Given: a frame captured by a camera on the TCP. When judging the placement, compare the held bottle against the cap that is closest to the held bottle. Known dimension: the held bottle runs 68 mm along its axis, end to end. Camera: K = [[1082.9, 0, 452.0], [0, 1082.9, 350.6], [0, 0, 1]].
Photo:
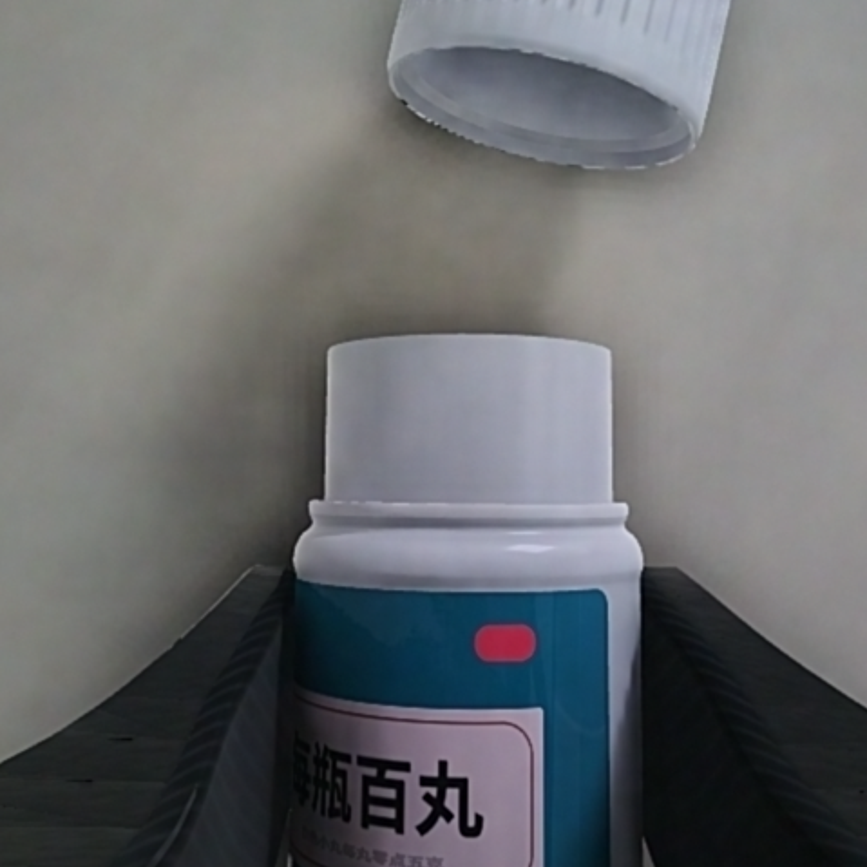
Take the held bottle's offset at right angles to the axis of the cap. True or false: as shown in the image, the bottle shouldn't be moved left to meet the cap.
True

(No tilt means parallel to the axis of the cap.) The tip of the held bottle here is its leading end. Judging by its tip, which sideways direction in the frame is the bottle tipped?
Left
